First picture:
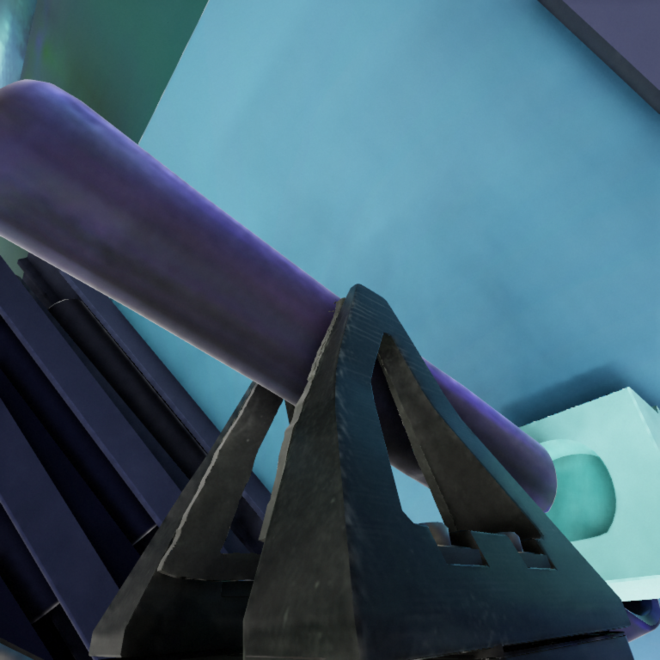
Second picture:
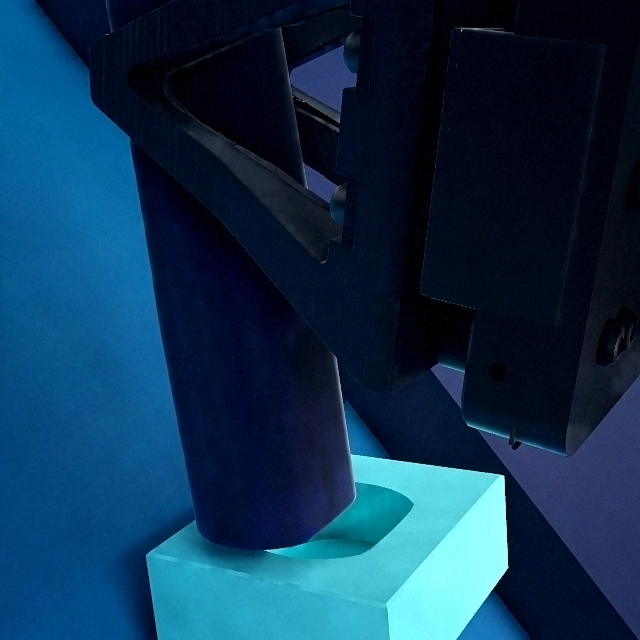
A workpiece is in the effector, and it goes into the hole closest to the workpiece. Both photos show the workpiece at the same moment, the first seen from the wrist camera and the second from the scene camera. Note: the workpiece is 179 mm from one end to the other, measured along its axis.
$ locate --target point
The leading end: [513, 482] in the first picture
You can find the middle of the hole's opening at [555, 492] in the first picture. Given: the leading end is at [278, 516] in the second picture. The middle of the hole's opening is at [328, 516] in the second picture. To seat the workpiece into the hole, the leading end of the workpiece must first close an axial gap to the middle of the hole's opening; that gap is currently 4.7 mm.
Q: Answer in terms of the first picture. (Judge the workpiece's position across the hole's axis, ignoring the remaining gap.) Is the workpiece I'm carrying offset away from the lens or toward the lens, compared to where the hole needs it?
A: It's offset away from the lens.
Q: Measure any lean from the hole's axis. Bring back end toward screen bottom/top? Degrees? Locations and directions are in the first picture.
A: Toward screen bottom, 3°
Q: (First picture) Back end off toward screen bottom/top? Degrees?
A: Toward screen top, 3°
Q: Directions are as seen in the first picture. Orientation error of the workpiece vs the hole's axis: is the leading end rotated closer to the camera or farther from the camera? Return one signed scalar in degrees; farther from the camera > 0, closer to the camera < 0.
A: -3
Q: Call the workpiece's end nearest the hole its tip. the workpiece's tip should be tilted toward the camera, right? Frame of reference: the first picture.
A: no
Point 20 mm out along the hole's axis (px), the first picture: [522, 472]
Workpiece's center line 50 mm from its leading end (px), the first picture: [421, 421]
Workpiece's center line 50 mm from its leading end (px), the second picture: [239, 284]
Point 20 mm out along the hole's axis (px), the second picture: [320, 431]
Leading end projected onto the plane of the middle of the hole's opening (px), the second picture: [280, 536]
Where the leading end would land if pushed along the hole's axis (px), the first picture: [521, 486]
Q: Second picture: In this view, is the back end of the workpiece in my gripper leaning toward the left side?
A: Yes
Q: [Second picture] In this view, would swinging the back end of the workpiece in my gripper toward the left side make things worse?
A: Yes
